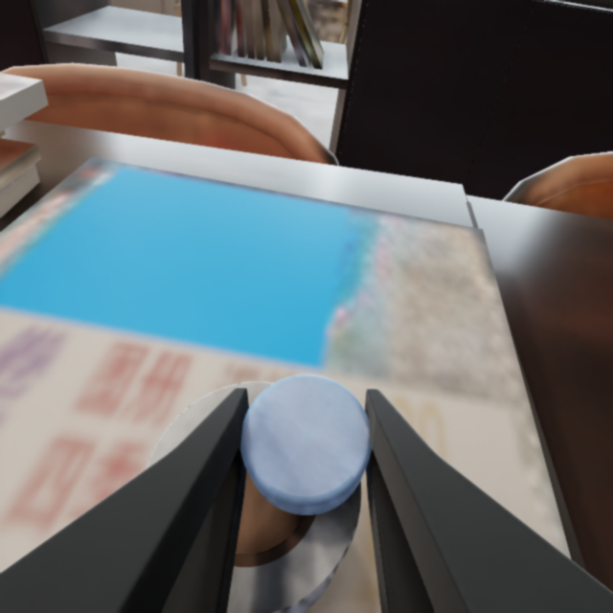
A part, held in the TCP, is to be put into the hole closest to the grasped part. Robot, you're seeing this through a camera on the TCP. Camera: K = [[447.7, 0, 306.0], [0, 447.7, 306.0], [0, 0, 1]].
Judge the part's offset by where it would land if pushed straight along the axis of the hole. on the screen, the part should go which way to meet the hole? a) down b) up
a
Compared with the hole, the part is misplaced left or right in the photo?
Right
